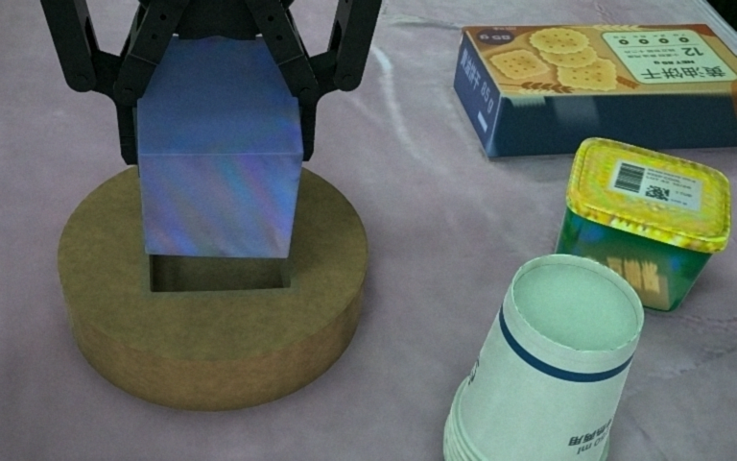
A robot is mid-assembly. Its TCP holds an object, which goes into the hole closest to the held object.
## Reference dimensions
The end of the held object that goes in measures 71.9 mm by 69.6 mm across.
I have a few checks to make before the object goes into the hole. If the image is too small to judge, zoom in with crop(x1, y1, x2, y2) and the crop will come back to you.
crop(100, 0, 500, 400)
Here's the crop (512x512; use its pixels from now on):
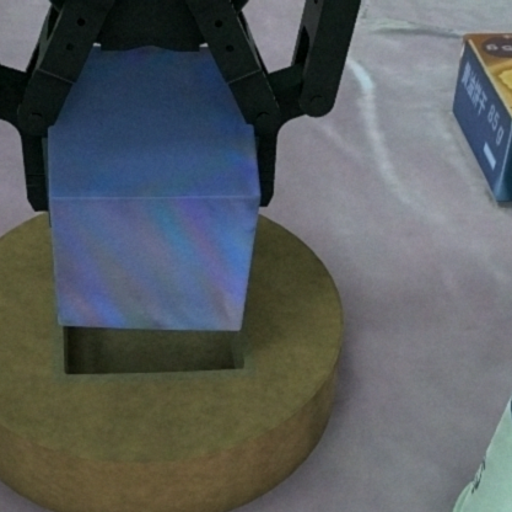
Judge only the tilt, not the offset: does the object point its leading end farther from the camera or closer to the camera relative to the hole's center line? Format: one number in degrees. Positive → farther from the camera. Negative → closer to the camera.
15
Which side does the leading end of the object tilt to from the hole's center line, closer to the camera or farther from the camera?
Farther
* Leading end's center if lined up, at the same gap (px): x=148, y=245
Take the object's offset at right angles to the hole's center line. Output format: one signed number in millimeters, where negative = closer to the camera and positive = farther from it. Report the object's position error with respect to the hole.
-4.0
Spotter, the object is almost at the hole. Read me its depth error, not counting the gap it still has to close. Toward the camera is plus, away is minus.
+4.0 mm
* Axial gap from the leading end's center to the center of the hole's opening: 33.8 mm
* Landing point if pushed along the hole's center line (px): x=151, y=315
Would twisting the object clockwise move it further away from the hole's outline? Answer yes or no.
Yes
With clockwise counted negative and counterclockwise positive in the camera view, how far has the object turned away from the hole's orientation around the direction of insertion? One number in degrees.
-3°
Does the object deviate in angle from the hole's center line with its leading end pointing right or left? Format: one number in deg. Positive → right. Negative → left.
-1
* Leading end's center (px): x=149, y=252
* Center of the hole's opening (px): x=150, y=308
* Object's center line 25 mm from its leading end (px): x=149, y=213
